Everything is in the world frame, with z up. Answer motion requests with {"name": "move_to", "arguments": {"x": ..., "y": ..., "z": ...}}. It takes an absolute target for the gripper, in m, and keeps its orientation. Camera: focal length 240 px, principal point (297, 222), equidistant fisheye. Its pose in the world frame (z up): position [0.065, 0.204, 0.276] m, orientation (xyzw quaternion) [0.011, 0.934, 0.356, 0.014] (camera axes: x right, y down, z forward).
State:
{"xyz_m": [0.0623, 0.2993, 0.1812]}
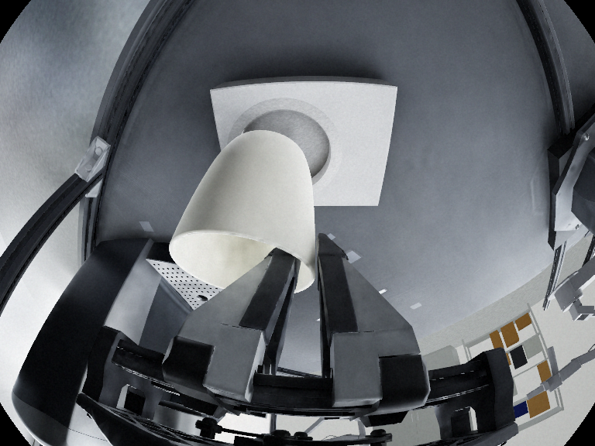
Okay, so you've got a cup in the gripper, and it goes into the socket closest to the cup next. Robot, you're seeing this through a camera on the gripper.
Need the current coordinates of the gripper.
[0.0623, 0.2993, 0.1812]

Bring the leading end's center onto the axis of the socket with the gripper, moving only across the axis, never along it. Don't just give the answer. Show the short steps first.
Now at [0.0623, 0.2993, 0.1812]
Move by [-0.0131, -0.0027, 0.0000]
x: 0.0623 - 0.0131 = 0.0492
y: 0.2993 - 0.0027 = 0.2966
z: 0.1812 + 0.0000 = 0.1812
So: {"name": "move_to", "arguments": {"x": 0.0492, "y": 0.2966, "z": 0.1812}}

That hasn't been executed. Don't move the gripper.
{"name": "move_to", "arguments": {"x": 0.0623, "y": 0.2993, "z": 0.1812}}
